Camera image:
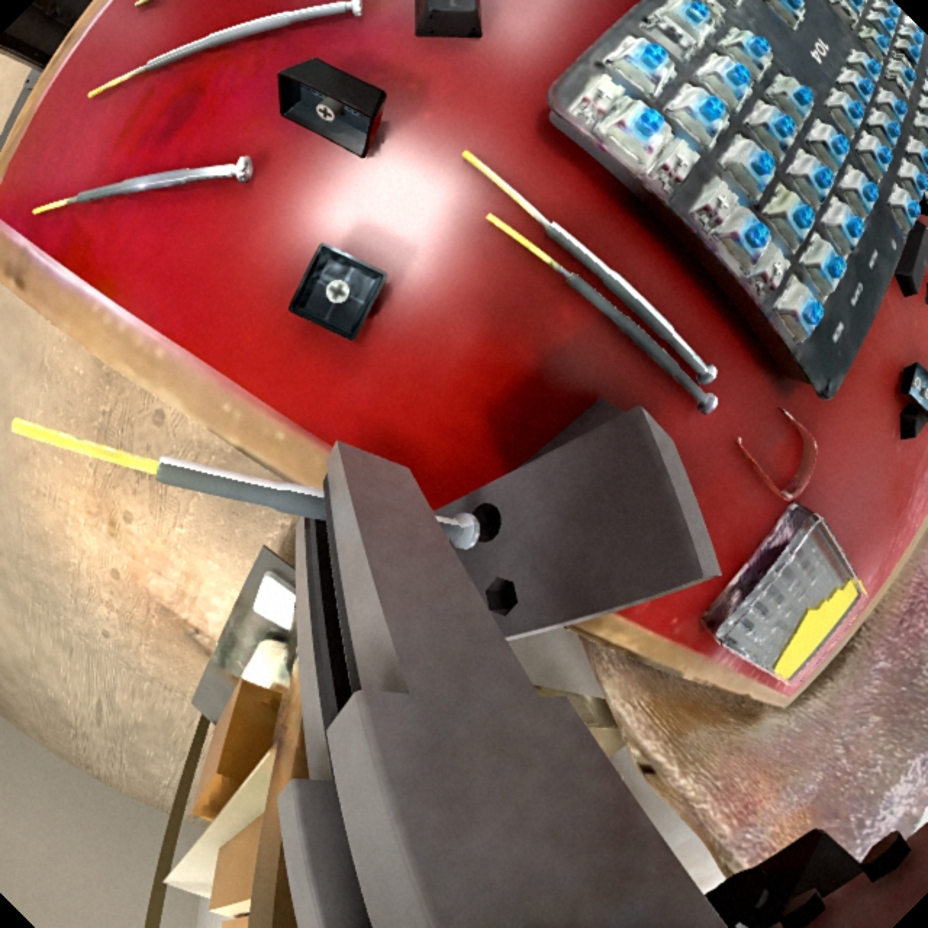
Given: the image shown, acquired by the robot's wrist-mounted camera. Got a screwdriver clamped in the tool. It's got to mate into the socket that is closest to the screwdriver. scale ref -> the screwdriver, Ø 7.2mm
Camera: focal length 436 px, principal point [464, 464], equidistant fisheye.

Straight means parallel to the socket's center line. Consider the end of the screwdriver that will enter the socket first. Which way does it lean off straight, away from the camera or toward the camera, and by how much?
Toward the camera, 5°
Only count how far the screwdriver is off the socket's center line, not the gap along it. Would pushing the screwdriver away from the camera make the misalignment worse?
Yes
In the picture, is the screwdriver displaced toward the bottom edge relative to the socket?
Yes
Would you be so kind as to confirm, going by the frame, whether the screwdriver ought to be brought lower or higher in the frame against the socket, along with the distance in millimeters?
Higher, 2 mm
